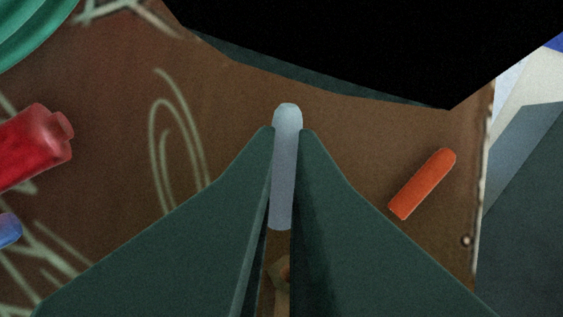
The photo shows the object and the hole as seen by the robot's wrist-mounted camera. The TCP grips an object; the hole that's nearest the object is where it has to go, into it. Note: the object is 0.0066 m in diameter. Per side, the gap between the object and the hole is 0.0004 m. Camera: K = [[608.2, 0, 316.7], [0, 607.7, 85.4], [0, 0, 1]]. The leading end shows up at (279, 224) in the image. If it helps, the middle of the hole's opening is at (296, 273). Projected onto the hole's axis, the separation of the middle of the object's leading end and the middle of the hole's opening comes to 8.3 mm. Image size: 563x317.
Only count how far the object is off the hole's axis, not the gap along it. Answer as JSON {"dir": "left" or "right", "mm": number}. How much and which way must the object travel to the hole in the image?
{"dir": "right", "mm": 5}
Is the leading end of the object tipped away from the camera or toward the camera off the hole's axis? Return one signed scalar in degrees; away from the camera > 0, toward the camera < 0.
-7
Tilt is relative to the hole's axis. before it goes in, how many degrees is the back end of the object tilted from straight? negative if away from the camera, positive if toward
-7°
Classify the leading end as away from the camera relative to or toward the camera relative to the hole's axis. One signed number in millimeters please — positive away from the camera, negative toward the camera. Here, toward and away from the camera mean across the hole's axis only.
6
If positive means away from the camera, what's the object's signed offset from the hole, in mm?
+6 mm
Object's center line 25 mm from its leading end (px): (287, 118)
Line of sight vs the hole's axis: 52°
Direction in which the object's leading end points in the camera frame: [-0.08, 0.97, 0.24]
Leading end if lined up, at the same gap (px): (299, 242)
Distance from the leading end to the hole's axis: 8 mm
